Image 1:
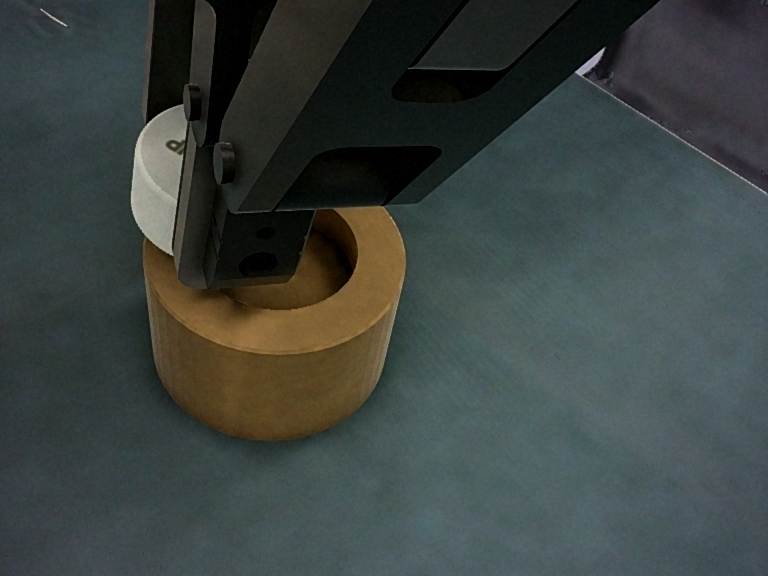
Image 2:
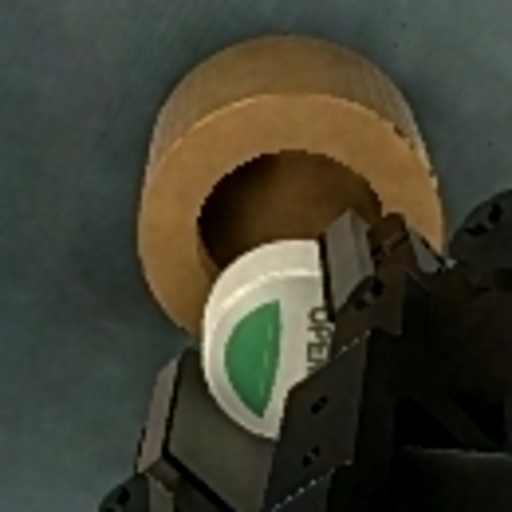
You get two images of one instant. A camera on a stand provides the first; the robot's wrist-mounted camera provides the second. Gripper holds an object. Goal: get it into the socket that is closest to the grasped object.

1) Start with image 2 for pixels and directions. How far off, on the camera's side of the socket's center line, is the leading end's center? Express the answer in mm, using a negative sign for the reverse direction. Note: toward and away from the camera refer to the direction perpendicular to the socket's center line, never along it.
-14.3
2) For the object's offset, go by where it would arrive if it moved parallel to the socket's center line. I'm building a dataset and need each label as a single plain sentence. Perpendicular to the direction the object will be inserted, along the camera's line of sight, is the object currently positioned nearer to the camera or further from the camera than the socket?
It is positioned further from the camera.
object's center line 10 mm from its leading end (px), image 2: [297, 350]
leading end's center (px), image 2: [295, 325]
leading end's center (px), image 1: [212, 205]
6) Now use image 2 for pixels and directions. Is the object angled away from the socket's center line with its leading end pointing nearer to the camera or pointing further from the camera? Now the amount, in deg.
8° further
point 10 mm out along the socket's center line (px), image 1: [279, 210]
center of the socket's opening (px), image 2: [292, 239]
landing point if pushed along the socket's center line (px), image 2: [294, 313]
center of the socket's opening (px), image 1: [277, 246]
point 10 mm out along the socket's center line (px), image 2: [294, 267]
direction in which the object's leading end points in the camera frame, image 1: [-0.26, 0.59, 0.76]
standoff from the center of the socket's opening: 4.2 mm
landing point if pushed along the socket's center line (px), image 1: [213, 220]
